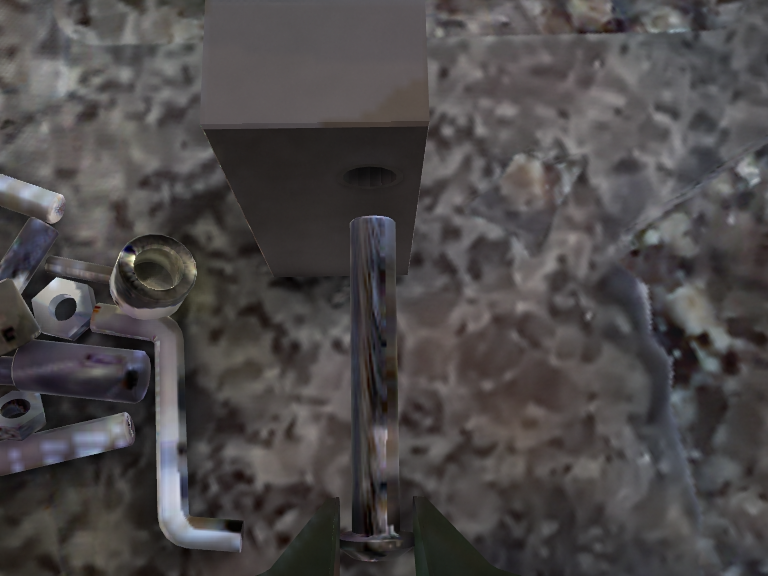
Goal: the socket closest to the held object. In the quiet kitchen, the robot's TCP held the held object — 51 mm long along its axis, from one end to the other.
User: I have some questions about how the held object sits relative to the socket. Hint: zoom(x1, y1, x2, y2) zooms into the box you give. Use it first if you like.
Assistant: zoom(200, 120, 500, 420)
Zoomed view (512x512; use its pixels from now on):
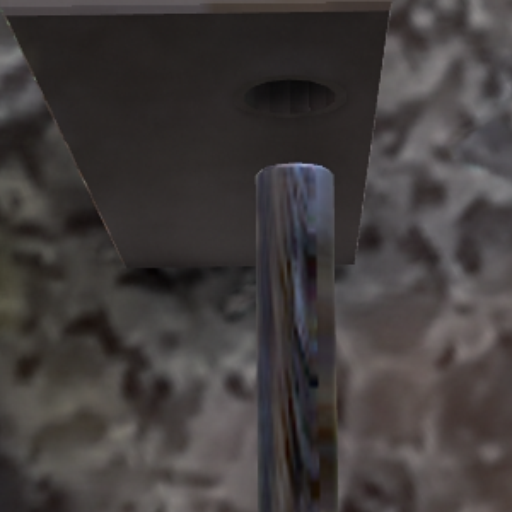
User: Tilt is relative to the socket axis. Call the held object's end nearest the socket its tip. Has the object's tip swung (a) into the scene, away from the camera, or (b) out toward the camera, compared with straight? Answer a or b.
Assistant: b
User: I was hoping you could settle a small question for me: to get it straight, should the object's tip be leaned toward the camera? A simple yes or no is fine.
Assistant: No
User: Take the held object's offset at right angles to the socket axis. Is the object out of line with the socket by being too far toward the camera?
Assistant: No
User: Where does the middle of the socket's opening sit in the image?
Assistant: x=289, y=98
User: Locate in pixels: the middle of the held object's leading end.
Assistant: x=294, y=171
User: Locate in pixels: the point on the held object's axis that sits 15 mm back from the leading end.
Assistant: x=296, y=335
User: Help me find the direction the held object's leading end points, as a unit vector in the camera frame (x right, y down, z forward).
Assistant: [-0.01, -0.99, 0.15]
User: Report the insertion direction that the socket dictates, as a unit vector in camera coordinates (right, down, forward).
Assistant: [-0.02, -0.97, 0.25]
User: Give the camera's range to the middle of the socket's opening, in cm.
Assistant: 12.1 cm
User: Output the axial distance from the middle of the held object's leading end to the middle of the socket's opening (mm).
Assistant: 6.1 mm
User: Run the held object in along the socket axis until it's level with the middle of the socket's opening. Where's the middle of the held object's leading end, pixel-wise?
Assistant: x=293, y=108
